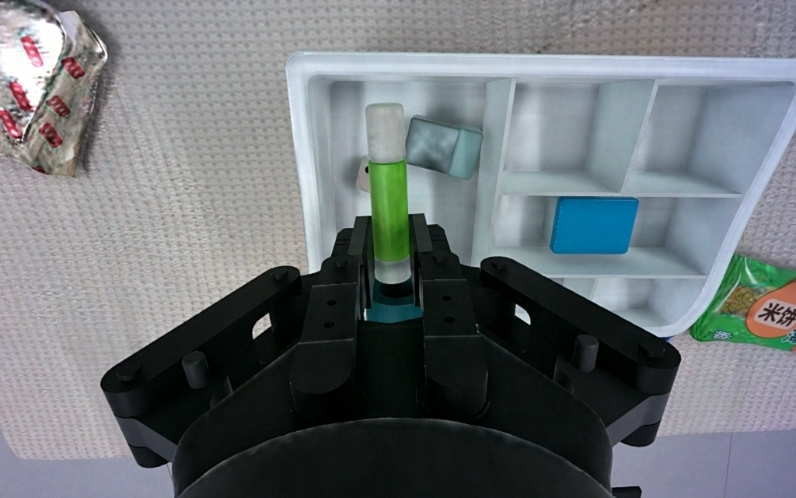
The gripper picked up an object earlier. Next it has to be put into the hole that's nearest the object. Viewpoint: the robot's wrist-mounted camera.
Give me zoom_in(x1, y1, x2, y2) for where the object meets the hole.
zoom_in(290, 140, 470, 320)
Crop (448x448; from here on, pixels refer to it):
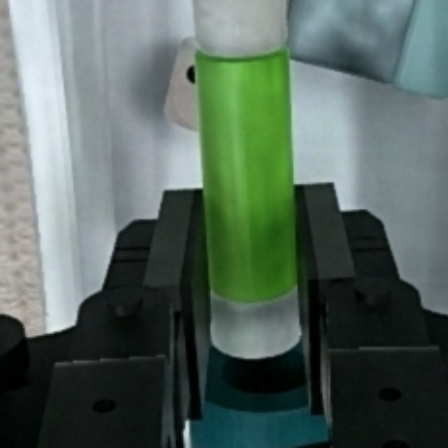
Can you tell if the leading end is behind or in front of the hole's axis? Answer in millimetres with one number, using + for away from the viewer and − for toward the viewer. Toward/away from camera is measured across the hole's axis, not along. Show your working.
Leading end at (256, 338), hole at (268, 370)
Gap along the axis ≈ 8.4 mm
Pushed straight in, it lands at (258, 381)
Its miss has a component of 10.9 px toward the viewer
Scale that way ≈ 2.76 px/mm
Offset = 10.9 / 2.76 = 3.9 mm
So: -3.9
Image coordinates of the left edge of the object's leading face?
(211, 340)
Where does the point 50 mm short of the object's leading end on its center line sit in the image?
(241, 47)
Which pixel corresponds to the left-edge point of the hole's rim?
(220, 372)
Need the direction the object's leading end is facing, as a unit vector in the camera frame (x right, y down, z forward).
[0.04, 0.91, 0.41]
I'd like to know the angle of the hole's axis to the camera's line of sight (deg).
61°
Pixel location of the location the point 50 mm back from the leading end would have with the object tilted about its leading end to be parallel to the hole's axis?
(242, 47)
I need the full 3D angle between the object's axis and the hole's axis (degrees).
1°
